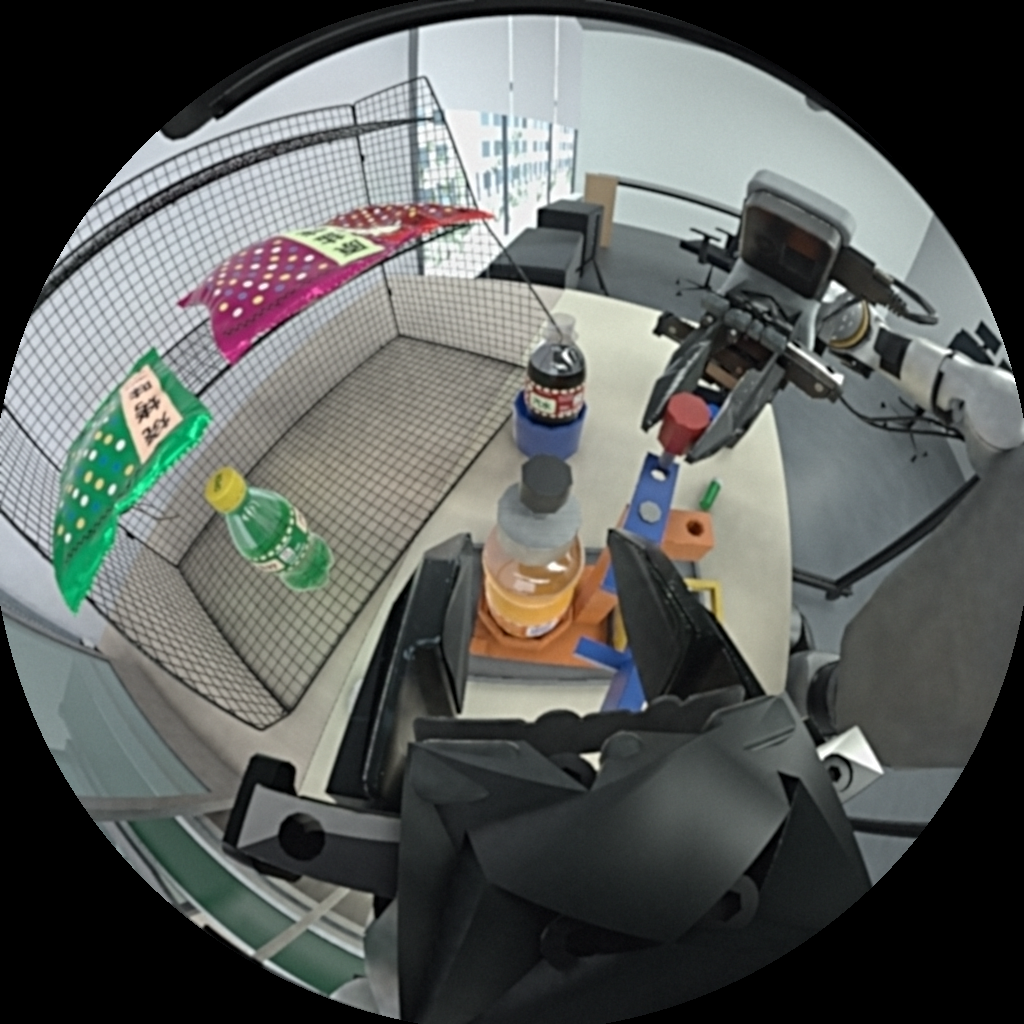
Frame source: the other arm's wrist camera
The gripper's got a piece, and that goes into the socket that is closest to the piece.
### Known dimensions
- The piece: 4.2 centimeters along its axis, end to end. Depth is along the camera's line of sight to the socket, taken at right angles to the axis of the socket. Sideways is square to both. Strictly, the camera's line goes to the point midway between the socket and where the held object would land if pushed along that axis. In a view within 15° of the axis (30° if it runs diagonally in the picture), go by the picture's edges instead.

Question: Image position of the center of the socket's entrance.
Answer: [660, 471]
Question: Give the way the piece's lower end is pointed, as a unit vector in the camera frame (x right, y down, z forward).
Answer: [0.11, 0.39, 0.91]
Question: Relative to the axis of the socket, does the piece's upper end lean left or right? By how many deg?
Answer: Left, 1 degree
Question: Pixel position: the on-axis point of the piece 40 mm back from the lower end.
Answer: [688, 413]
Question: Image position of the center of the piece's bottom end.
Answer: [663, 465]
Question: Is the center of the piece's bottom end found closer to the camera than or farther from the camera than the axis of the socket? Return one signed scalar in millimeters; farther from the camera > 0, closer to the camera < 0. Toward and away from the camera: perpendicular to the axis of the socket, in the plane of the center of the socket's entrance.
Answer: 2.2
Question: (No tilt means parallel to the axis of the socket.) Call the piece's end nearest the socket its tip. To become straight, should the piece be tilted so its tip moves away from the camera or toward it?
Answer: It should be tilted so its tip moves toward the camera.
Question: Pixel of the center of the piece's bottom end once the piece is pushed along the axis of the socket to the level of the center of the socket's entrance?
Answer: [662, 468]
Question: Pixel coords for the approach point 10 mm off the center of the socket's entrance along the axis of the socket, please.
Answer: [667, 458]
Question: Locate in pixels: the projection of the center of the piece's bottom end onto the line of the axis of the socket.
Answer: [662, 468]
